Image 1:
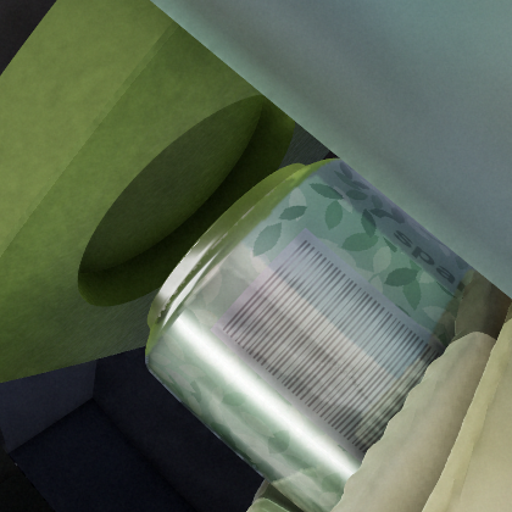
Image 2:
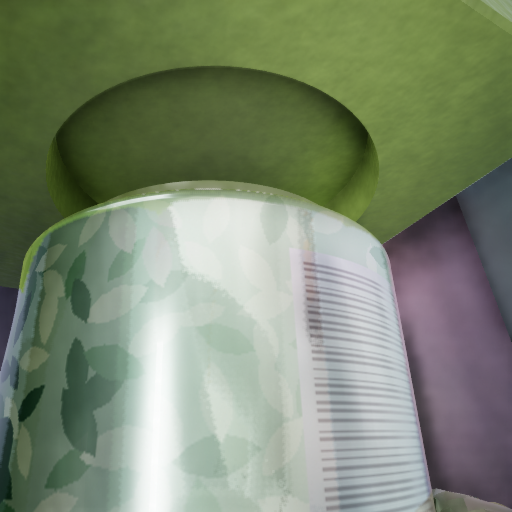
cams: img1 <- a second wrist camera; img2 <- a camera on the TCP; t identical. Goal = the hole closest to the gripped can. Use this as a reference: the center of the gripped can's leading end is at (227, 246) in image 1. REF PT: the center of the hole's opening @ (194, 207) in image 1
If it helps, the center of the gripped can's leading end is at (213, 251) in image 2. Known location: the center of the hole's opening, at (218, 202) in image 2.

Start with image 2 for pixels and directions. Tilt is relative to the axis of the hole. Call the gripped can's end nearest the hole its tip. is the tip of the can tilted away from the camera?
no
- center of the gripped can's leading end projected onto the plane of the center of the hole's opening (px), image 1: (192, 211)
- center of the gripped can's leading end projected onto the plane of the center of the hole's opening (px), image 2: (212, 202)
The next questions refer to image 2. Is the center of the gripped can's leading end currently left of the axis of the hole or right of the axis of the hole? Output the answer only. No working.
left
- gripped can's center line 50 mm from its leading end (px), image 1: (393, 392)
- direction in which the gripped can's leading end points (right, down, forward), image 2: [-0.04, -0.91, 0.42]
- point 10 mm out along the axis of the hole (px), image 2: (219, 243)
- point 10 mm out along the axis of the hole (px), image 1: (223, 237)
